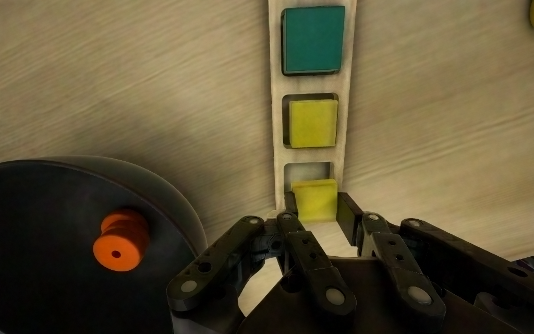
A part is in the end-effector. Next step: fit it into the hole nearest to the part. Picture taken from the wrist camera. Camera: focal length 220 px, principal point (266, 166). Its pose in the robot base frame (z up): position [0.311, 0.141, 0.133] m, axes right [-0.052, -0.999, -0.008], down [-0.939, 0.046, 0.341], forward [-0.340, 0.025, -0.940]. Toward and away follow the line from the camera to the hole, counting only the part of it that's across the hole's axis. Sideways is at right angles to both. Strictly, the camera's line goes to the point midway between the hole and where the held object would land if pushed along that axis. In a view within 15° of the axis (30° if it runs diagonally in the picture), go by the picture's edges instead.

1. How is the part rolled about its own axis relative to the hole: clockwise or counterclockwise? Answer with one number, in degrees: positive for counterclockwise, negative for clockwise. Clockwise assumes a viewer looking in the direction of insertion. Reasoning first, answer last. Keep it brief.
Across its leading end, its midline runs from (292, 200) to (334, 196)
Matched to the hole, that would run from (292, 199) to (334, 198)
So it's rolled about 3° counterclockwise
Final answer: 3
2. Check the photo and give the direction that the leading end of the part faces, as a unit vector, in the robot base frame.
[0.01, -0.03, -1.00]
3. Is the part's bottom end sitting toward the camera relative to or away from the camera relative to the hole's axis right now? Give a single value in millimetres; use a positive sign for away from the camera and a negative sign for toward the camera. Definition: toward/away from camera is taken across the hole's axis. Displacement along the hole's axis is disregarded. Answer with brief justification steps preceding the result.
Leading end at (313, 198), hole at (308, 185)
Gap along the axis ≈ 7.0 mm
Pushed straight in, it lands at (311, 194)
Its miss has a component of 9.3 px away from the camera
Scale that way ≈ 1.11 px/mm
Offset = 9.3 / 1.11 = 8.4 mm
Final answer: 8.4
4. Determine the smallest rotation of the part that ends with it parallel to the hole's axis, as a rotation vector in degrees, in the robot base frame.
[1, 1, 0]
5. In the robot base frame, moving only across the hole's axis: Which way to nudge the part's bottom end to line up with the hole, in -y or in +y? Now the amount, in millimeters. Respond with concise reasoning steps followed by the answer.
Move right ≈ 0.5 mm, along [0.35, -0.94, 0.00]
Move away from the camera ≈ -8.4 mm, along [-0.94, -0.35, 0.00]
y: 0.5 × -0.94 + -8.4 × -0.35 = 2.5 mm
Final answer: +y, 2.5 mm
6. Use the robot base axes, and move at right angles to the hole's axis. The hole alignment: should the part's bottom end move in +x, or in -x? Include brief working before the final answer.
Move right ≈ 0.5 mm, along [0.35, -0.94, 0.00]
Move away from the camera ≈ -8.4 mm, along [-0.94, -0.35, 0.00]
x: 0.5 × 0.35 + -8.4 × -0.94 = 8.1 mm
Final answer: +x
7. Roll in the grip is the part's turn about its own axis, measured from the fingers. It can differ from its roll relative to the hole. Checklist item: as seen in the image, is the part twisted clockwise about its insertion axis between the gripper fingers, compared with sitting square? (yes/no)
No
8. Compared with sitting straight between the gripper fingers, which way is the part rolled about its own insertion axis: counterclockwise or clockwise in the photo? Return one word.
counterclockwise
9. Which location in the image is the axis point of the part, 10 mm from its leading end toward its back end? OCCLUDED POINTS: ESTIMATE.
(315, 205)
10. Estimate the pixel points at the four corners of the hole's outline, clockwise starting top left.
(283, 163), (334, 161), (331, 206), (284, 207)
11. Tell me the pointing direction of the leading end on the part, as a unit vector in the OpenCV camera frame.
[0.03, -0.35, 0.94]
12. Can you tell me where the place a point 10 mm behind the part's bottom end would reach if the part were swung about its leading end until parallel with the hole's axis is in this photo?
(315, 204)
